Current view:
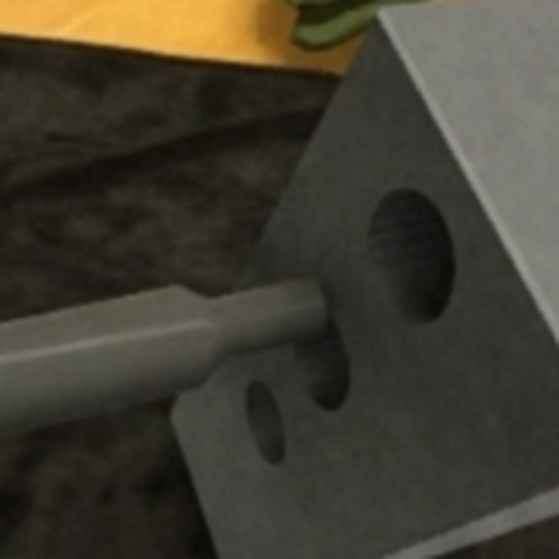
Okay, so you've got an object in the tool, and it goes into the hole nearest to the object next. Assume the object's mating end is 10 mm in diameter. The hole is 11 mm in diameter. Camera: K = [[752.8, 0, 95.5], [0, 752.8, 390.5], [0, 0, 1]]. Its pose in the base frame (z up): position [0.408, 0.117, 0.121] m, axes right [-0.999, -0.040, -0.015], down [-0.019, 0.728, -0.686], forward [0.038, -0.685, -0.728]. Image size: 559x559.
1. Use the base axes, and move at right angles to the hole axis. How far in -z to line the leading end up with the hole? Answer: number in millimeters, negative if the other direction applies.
6.1
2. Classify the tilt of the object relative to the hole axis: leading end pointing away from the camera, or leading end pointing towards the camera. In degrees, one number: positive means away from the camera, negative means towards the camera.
-1
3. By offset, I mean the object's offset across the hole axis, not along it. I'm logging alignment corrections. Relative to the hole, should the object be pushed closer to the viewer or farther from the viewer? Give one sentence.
It should be pushed farther from the viewer.
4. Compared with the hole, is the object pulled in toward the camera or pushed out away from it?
Pulled in
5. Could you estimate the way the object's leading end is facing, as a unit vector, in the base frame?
[-0.95, -0.32, 0.02]
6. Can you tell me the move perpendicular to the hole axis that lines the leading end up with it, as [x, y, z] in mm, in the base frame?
[-0.5, 1.3, -6.1]
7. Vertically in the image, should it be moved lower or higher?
Lower
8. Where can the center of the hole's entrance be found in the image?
(319, 359)
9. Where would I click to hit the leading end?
(311, 308)
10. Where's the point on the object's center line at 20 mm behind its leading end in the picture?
(116, 353)
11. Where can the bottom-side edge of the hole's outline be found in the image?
(331, 411)
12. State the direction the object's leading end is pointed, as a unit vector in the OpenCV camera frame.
[0.96, -0.23, 0.17]
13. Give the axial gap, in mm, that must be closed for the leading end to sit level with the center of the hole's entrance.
1.5 mm
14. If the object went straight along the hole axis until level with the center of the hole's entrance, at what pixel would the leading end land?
(325, 305)
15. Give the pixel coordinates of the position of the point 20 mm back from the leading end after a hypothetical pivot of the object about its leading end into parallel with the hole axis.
(117, 351)
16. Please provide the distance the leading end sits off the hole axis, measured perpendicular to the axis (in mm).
6.2
